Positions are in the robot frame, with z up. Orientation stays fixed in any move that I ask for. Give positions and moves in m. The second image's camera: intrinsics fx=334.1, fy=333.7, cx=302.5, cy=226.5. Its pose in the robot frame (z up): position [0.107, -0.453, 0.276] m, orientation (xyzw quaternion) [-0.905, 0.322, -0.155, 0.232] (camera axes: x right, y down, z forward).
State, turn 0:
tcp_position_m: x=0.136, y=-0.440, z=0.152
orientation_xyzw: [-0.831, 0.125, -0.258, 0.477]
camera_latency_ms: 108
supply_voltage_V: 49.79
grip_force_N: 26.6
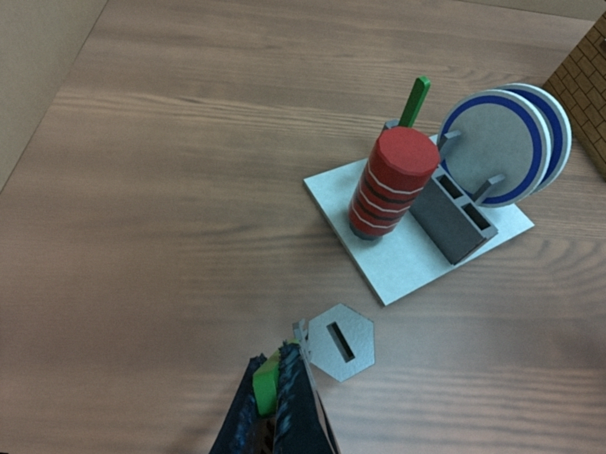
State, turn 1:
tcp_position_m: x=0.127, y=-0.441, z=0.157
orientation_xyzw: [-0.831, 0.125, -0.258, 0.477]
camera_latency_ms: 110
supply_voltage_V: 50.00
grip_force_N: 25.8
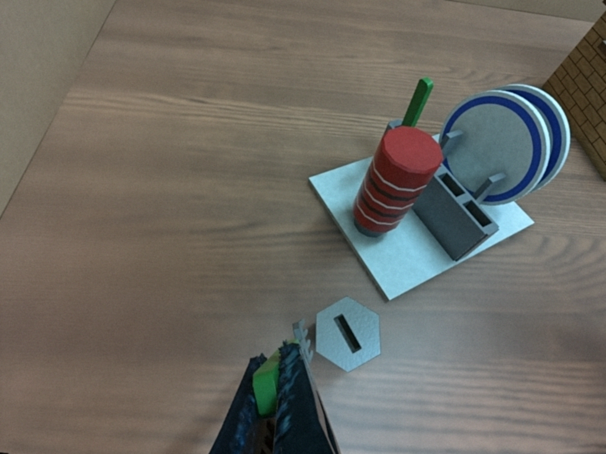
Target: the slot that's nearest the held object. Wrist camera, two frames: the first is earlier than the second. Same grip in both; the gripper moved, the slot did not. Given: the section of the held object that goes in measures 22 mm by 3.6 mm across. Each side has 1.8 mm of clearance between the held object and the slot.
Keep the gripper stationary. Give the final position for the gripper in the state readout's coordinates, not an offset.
x=0.127, y=-0.441, z=0.157
